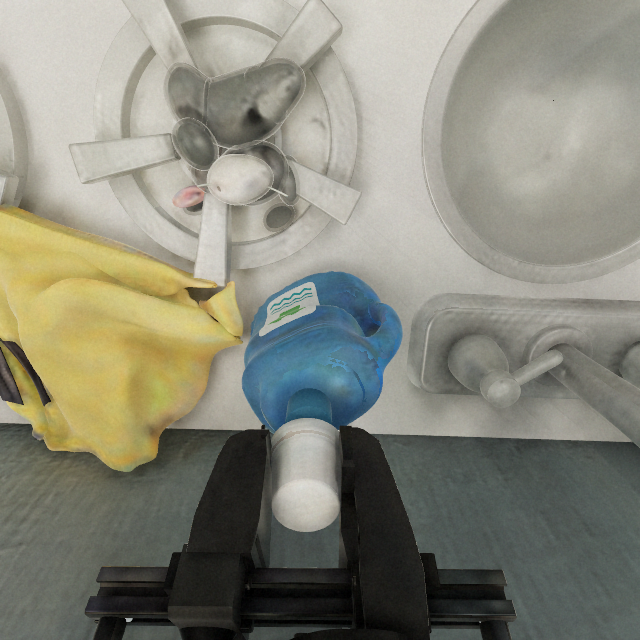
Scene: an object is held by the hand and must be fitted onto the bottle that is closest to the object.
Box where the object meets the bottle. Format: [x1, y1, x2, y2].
[230, 370, 390, 530]
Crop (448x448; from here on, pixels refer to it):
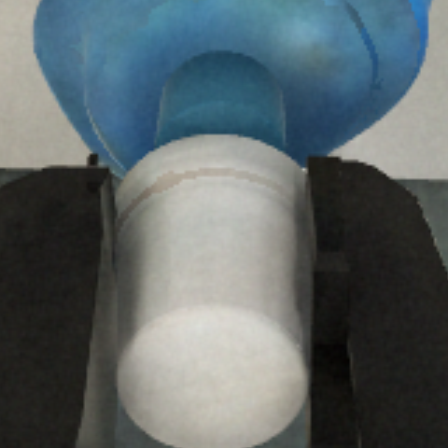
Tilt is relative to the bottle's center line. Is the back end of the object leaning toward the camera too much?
No
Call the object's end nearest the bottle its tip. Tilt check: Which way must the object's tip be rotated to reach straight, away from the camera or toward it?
The tip must be rotated 3° away from the camera.
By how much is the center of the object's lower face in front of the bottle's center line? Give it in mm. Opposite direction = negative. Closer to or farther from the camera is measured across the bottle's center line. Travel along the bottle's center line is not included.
-7
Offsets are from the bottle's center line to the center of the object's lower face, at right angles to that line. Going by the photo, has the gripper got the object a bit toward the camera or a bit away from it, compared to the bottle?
A bit away from the camera, 7 mm.
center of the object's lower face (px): (217, 221)
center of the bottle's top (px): (220, 161)
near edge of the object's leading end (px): (221, 131)
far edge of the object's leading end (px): (213, 305)
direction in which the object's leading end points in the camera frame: [-0.01, -0.37, 0.93]
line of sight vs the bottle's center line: 34°
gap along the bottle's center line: 1 mm
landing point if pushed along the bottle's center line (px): (217, 213)
